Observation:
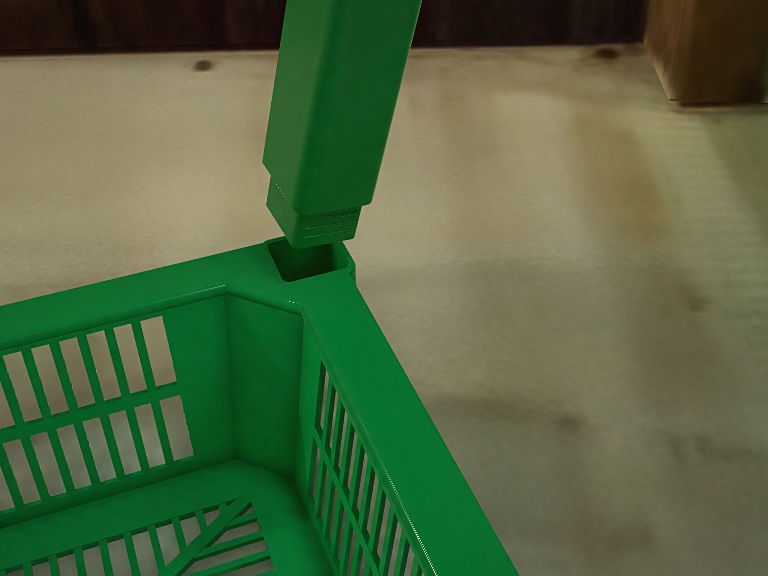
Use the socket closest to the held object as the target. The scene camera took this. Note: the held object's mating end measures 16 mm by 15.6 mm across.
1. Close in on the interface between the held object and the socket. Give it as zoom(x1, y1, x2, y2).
zoom(100, 10, 500, 410)
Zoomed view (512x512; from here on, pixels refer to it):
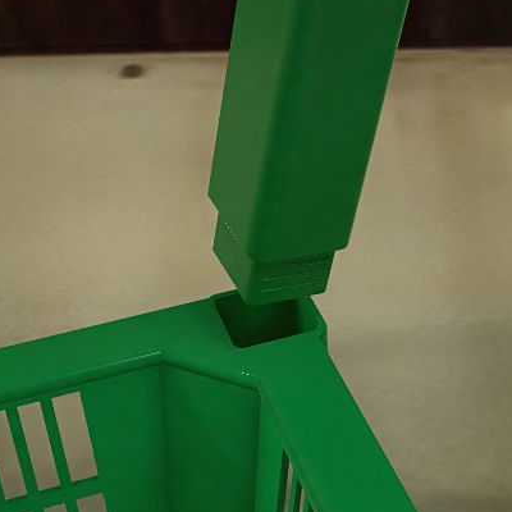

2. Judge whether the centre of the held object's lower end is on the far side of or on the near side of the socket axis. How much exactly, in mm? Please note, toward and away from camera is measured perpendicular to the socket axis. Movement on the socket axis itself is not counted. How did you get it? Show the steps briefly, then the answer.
Leading end at [270, 271], socket at [265, 313]
Gap along the axis ≈ 13.0 mm
Pushed straight in, it lands at [275, 329]
Its miss has a component of 17.4 px to the near side
Scale that way ≈ 3.36 px/mm
Offset = 17.4 / 3.36 = 5.2 mm
So: near side, 5.2 mm

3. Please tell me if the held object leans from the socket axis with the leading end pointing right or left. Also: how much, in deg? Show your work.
Leading end at [270, 271]
50 mm back along its center line: [321, 16]
If it were straight, that would be at [247, 4]
The difference has a component of 72.5 px right
At about 6.64 px/mm, that's 72.5 / 6.64 = 10.9 mm
Its top leans asin(10.9 / 50) = 13° that way, so its leading end points left
So: left, 13°

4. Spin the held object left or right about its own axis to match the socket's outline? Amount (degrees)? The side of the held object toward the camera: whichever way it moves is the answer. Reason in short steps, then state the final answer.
Across its leading end, its midline runs from [229, 278] to [309, 265]
Matched to the socket, that would run from [227, 275] to [311, 268]
So it's rolled about 7° right
So: left, 7°

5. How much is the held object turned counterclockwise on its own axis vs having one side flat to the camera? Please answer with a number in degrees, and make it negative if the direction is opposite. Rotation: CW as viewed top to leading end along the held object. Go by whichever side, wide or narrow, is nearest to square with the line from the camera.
32

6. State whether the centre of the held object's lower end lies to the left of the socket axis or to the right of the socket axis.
right

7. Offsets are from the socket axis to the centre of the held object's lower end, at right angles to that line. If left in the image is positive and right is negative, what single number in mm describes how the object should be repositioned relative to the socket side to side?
+1.5 mm

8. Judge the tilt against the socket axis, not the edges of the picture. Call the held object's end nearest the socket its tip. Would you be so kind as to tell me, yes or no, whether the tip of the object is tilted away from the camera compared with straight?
Yes
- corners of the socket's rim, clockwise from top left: [211, 298], [293, 279], [321, 328], [235, 349]
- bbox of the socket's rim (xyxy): [211, 279, 321, 349]
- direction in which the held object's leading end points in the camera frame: [-0.20, 0.72, 0.66]
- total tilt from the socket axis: 13°
